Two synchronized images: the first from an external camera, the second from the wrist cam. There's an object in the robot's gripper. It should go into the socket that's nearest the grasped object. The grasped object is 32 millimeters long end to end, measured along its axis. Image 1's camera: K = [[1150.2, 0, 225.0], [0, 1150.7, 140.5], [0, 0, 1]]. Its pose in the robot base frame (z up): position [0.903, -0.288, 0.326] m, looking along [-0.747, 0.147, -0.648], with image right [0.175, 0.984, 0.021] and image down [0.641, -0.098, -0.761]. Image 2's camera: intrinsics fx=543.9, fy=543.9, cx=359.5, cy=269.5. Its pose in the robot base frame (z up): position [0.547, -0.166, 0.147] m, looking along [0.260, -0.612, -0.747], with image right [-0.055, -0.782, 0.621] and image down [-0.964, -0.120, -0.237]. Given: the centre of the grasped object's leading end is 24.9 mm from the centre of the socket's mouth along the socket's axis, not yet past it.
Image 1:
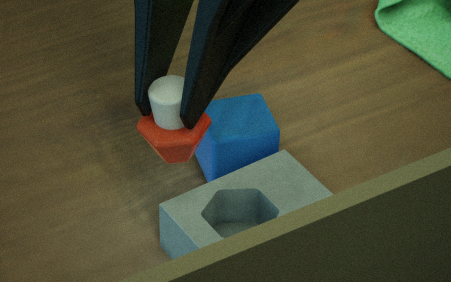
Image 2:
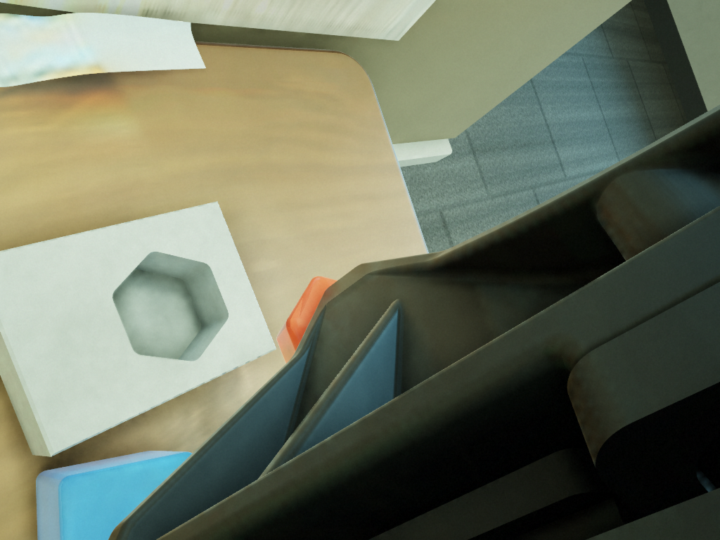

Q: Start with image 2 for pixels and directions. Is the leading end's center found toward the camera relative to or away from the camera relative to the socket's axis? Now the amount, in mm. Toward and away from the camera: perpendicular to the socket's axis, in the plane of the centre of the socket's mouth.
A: 17.6 mm away

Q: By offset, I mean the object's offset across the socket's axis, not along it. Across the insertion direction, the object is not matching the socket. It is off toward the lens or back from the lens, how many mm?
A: Back from the lens, 17.6 mm.

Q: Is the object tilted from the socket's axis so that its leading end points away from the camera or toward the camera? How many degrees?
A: 4.1° toward

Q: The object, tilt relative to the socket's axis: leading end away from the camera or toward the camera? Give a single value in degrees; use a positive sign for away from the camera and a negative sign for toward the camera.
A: -4.1
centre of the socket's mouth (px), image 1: (240, 212)
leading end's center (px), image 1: (176, 151)
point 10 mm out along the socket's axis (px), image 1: (241, 194)
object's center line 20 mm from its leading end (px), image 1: (172, 113)
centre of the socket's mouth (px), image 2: (174, 306)
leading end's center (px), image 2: (300, 342)
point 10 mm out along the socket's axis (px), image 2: (188, 298)
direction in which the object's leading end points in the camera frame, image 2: [-0.67, 0.24, 0.70]
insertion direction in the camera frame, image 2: [-0.62, 0.24, 0.75]
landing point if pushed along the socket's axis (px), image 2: (254, 354)
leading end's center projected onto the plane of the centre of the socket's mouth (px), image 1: (177, 198)

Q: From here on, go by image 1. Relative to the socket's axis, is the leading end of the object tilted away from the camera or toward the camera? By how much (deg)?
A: 1.5° away
